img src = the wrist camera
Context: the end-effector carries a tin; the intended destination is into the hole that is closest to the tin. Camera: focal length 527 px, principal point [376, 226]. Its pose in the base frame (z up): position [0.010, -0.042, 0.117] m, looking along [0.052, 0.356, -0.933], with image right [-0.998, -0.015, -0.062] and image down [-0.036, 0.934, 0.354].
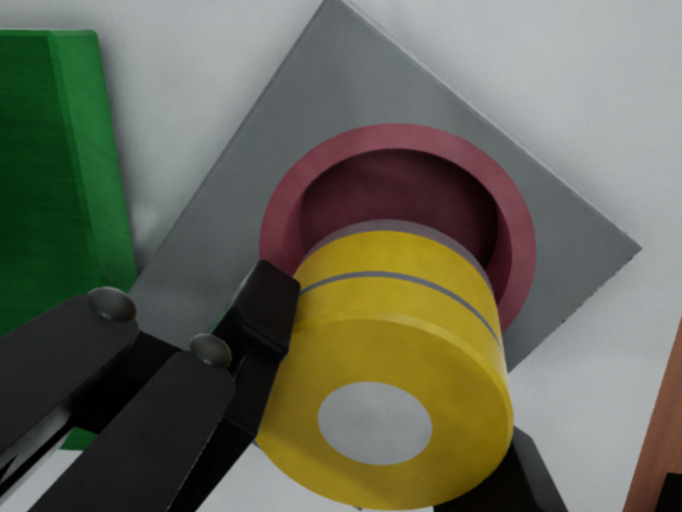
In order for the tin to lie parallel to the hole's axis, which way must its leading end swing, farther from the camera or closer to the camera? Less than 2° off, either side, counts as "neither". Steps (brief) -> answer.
Leading end at [391, 310]
20 mm back along its center line: [379, 388]
If it were straight, that would be at [386, 377]
The difference has a component of 12.5 px farther from the camera
At about 5.52 px/mm, that's 12.5 / 5.52 = 2.3 mm
Its rear end leans asin(2.3 / 20) = 7° that way, so its leading end points closer to the camera
Answer: Farther
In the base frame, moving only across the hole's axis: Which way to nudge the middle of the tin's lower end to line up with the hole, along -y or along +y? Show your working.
Move right ≈ 0.2 mm, along [-1.00, 0.04, 0.00]
Move farther from the camera ≈ -8.8 mm, along [0.04, 1.00, 0.00]
y: 0.2 × 0.04 + -8.8 × 1.0 = -8.8 mm
Answer: -y
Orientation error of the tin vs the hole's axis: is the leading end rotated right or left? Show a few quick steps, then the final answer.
Leading end at [391, 310]
20 mm back along its center line: [379, 388]
If it were straight, that would be at [386, 377]
The difference has a component of 5.9 px left
At about 6.67 px/mm, that's 5.9 / 6.67 = 0.9 mm
Its rear end leans asin(0.9 / 20) = 3° that way, so its leading end points right
Answer: Right
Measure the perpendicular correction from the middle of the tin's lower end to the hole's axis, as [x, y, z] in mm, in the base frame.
[-0.5, -8.8, 0.0]
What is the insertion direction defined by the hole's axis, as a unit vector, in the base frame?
[0.00, 0.00, -1.00]
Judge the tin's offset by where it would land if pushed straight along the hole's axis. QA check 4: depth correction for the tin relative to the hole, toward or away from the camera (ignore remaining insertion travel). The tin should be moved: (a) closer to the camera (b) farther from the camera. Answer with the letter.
a
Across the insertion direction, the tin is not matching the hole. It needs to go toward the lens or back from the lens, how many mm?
Toward the lens, 8.8 mm.
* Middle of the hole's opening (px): [395, 261]
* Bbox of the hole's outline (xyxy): [282, 148, 511, 357]
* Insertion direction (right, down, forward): [0.06, -0.35, 0.93]
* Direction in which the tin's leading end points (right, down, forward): [0.11, -0.45, 0.88]
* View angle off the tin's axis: 36°
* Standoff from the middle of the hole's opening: 2.4 mm
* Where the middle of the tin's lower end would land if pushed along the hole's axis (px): [391, 303]
